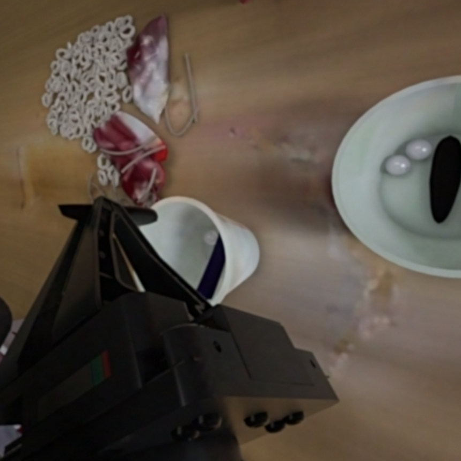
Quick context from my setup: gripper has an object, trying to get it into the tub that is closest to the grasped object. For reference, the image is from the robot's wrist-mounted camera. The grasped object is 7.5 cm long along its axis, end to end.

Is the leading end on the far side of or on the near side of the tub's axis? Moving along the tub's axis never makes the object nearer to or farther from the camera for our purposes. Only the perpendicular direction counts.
Far side
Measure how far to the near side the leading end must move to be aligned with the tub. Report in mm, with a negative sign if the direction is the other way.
7.4
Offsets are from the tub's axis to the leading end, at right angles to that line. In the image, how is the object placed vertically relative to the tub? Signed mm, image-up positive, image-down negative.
+24.1 mm
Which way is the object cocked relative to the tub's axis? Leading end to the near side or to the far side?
Far side
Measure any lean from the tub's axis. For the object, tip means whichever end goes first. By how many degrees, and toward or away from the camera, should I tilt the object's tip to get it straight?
6 degrees, toward the camera.
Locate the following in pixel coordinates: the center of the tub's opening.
[175, 256]
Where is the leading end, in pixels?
[154, 217]
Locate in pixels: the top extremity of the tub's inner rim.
[173, 201]
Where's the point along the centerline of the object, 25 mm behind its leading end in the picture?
[129, 216]
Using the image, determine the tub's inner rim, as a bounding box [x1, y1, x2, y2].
[135, 201, 226, 314]
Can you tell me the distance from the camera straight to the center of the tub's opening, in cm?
20.9 cm
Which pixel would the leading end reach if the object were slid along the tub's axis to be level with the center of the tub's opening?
[164, 218]
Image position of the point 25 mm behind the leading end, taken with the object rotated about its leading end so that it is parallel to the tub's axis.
[126, 216]
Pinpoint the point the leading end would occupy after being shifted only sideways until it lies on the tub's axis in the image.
[165, 257]
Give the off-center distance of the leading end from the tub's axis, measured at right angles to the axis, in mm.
25.2
